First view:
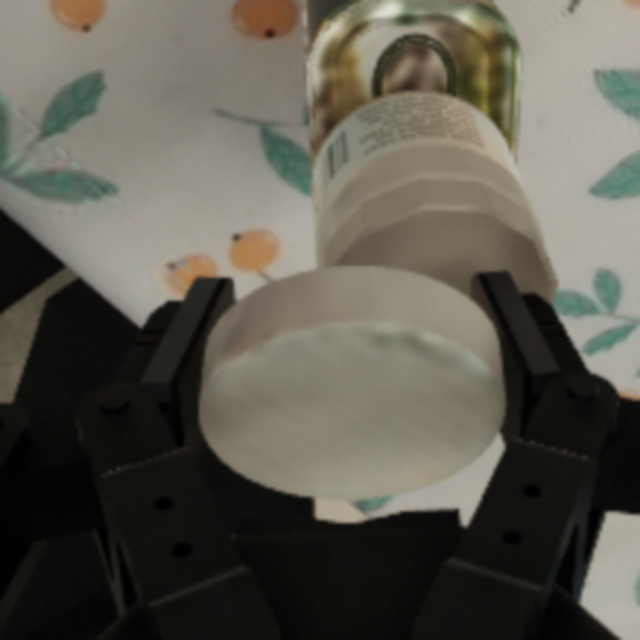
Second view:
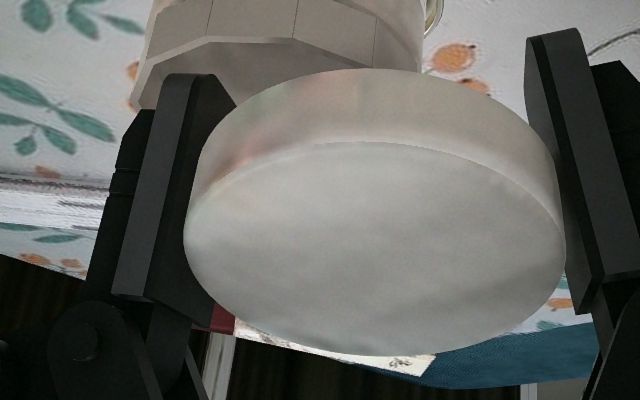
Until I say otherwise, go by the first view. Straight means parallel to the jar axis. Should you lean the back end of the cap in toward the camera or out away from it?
toward
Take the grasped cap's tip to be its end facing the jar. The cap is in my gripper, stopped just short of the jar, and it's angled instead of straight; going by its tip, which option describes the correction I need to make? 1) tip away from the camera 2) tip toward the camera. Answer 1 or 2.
1
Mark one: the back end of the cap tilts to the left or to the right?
left
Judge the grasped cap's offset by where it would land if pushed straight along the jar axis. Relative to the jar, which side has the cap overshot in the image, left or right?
Left
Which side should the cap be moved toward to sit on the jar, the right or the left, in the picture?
right
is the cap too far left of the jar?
yes
